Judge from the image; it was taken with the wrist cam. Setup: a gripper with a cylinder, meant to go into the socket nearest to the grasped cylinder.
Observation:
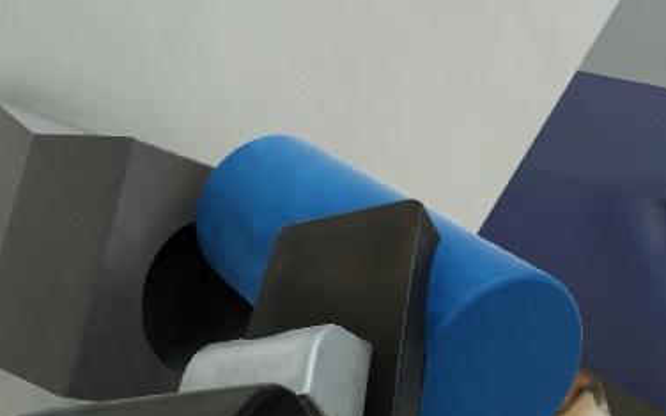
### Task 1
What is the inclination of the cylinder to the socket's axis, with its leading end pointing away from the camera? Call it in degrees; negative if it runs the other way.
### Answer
+8
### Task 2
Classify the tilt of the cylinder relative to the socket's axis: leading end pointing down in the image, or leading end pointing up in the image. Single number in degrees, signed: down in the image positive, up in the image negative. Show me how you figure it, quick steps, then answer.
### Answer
Leading end at (267, 209)
50 mm back along its center line: (448, 340)
If it were straight, that would be at (509, 238)
The difference has a component of 111.3 px down in the image
At about 7.38 px/mm, that's 111.3 / 7.38 = 15.1 mm
Its rear end leans asin(15.1 / 50) = 18° that way, so its leading end points up in the image
=> -18
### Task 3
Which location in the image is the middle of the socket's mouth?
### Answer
(210, 297)
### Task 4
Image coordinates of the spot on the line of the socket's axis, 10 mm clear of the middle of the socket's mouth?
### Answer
(245, 306)
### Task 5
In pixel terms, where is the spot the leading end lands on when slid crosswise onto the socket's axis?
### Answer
(244, 306)
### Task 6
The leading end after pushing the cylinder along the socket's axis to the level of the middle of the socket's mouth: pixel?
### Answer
(233, 205)
